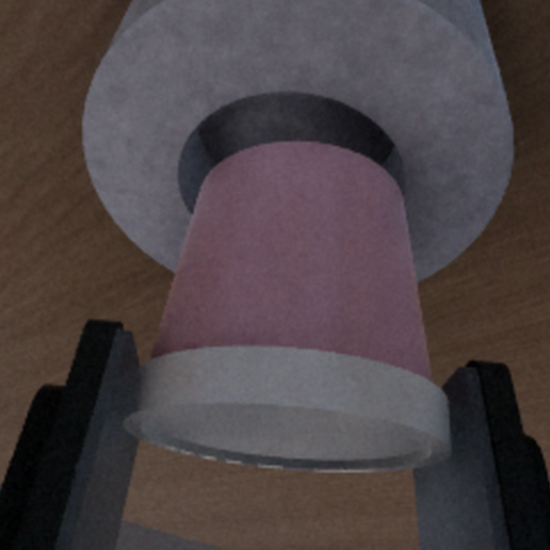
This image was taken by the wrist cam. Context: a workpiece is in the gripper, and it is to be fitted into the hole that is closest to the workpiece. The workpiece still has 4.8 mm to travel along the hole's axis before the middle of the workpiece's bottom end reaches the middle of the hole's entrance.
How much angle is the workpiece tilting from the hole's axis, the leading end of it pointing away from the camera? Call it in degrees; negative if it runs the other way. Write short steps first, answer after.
If it were straight, the workpiece would be seen about 45° from end-on
It's seen about 55° from end-on
Its rear end leans 55 - 45 = 10° away from the camera, so its leading end points toward the camera
Final answer: -10

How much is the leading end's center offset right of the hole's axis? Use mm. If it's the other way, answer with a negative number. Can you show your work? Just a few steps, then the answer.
Leading end at (299, 212), hole at (289, 192)
Gap along the axis ≈ 4.8 mm
Pushed straight in, it lands at (300, 196)
Its miss has a component of 12.0 px right
Scale that way ≈ 4.49 px/mm
Offset = 12.0 / 4.49 = 2.7 mm
Final answer: 2.7

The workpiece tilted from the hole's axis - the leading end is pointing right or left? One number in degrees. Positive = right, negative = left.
-1
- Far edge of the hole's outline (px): (283, 263)
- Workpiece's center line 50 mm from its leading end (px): (283, 445)
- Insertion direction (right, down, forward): [0.11, -0.81, 0.57]
